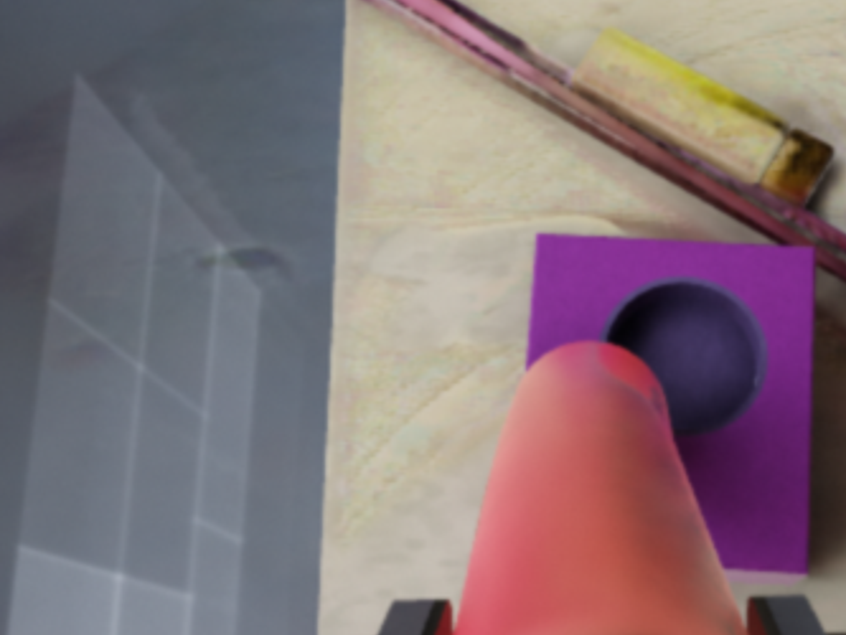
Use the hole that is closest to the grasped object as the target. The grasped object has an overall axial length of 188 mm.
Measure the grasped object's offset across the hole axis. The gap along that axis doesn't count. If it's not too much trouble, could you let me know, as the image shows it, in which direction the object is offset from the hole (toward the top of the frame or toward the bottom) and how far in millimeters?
Toward the bottom of the frame, 17 mm

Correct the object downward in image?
No

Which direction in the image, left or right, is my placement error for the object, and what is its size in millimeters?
Left, 23 mm

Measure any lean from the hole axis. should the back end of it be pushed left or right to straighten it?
left

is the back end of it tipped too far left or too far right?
right

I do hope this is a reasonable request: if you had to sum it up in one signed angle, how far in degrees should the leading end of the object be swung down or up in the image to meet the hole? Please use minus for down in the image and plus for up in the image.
-24°

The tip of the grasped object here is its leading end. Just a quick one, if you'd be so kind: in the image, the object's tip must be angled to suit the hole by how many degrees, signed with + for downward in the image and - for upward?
+24°
